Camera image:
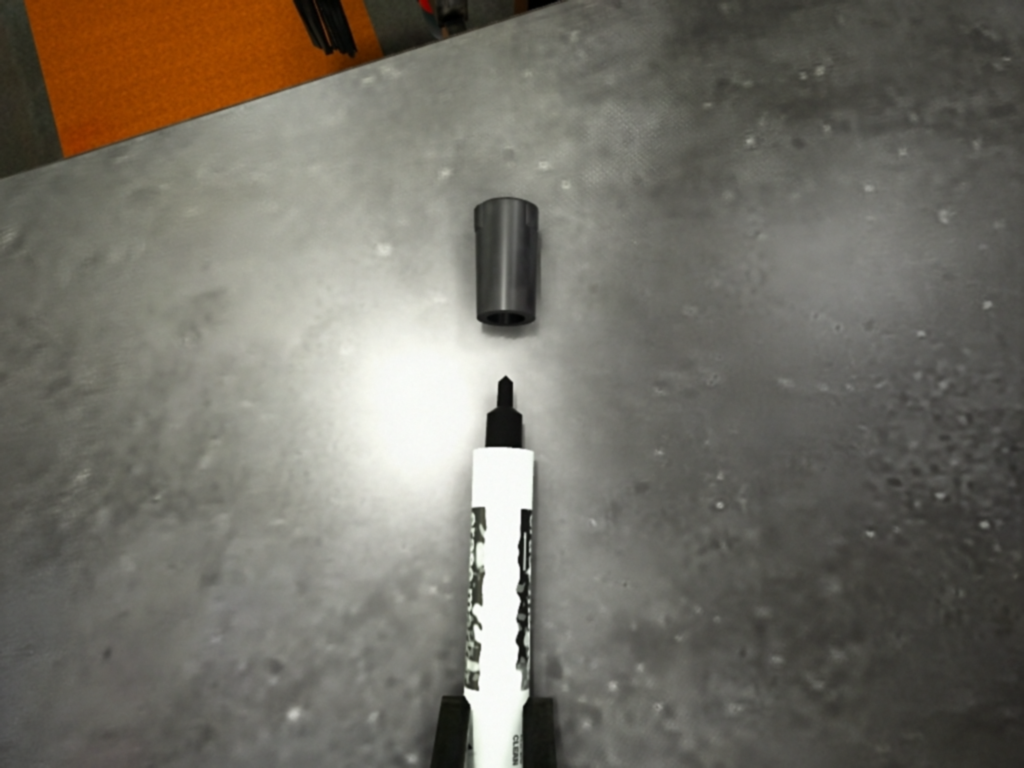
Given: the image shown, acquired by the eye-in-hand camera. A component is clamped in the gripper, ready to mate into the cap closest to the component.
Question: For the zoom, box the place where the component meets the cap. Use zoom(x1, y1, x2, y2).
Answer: zoom(390, 260, 630, 500)
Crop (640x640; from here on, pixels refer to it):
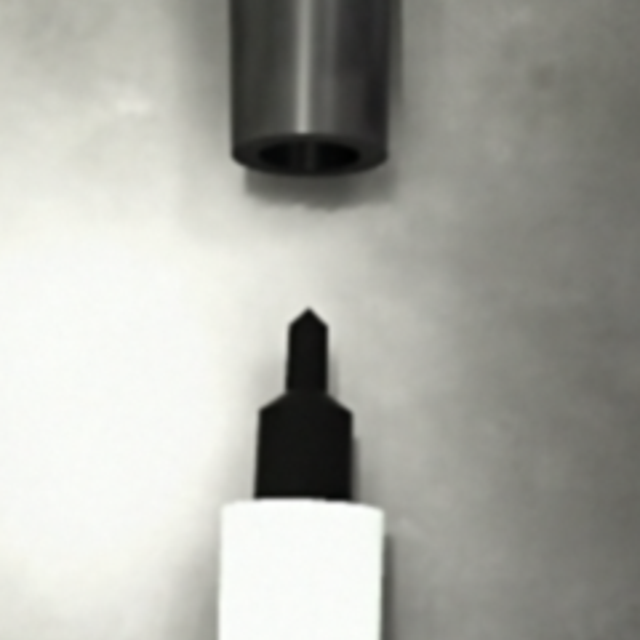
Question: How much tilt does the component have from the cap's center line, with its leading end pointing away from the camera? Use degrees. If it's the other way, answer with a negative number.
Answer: 3
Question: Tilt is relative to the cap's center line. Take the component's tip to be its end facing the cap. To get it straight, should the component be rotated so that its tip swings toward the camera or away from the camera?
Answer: Toward the camera
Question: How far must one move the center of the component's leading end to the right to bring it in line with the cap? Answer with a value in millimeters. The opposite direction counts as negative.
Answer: 0
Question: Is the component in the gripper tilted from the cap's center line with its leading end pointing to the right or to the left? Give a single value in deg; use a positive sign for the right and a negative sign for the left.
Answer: 1
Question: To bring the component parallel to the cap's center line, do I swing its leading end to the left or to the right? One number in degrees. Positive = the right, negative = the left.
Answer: -1
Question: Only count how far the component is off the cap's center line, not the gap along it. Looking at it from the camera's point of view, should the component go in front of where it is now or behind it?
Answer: front
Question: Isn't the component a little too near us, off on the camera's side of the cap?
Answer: No
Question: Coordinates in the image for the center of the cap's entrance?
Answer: (309, 155)
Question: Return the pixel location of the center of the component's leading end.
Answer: (308, 307)
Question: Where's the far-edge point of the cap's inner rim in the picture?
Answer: (309, 170)
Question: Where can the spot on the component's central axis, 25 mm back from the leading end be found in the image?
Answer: (301, 552)
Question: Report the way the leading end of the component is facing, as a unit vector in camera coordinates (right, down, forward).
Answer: [0.03, -0.97, 0.24]
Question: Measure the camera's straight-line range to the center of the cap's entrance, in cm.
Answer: 19.0 cm
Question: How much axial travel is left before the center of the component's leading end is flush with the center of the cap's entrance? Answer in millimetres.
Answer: 16 mm
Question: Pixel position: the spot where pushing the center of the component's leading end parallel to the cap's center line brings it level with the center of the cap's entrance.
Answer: (310, 160)
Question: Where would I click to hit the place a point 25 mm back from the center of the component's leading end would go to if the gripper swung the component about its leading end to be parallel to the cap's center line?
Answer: (306, 553)
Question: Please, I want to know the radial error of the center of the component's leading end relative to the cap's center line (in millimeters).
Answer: 2 mm
